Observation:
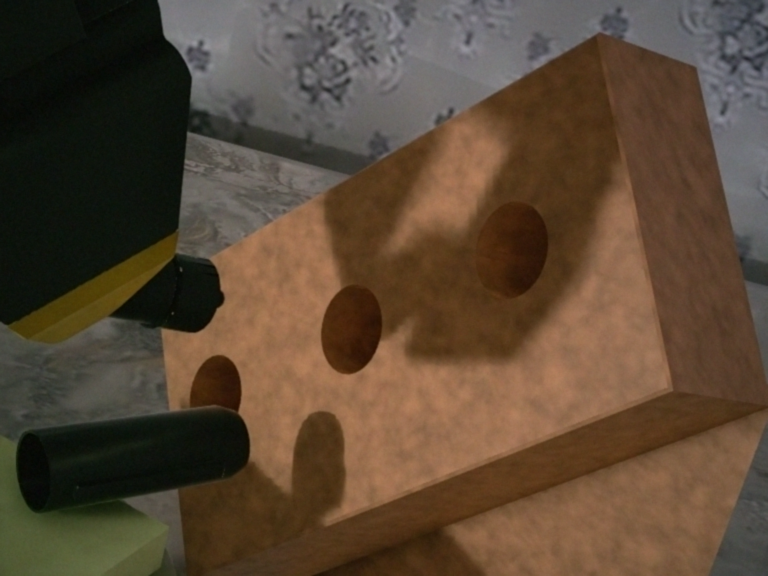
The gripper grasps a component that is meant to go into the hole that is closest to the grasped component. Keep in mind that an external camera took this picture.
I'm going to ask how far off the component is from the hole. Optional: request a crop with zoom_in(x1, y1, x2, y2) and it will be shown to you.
zoom_in(90, 190, 420, 520)
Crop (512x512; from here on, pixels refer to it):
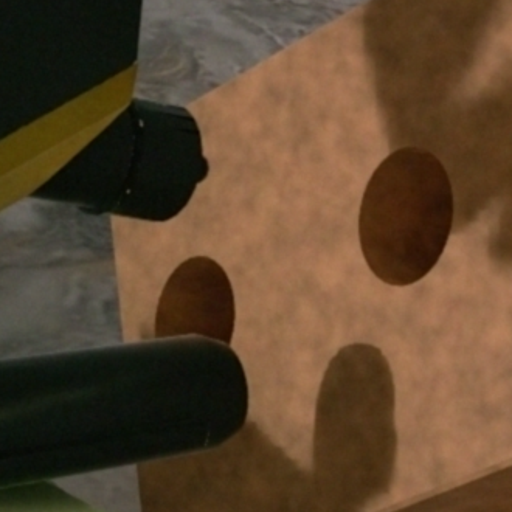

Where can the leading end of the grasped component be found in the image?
[205, 170]

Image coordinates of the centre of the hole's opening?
[405, 216]

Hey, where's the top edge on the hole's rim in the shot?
[416, 146]

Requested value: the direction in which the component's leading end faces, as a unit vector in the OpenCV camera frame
[0.72, 0.15, 0.67]

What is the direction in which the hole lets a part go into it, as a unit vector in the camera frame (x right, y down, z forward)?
[0.73, 0.14, 0.67]

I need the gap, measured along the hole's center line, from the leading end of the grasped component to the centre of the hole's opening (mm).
38.8

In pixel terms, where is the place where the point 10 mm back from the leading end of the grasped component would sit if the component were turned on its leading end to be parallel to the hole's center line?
[148, 160]

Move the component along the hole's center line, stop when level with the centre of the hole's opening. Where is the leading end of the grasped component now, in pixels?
[409, 205]

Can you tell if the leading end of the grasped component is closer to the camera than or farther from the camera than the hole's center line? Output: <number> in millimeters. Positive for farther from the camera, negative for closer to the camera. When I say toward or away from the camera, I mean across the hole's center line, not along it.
-0.7

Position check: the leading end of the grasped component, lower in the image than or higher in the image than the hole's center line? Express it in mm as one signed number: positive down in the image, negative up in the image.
-1.8

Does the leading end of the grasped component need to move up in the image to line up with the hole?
no

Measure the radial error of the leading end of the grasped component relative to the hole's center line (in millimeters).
1.9
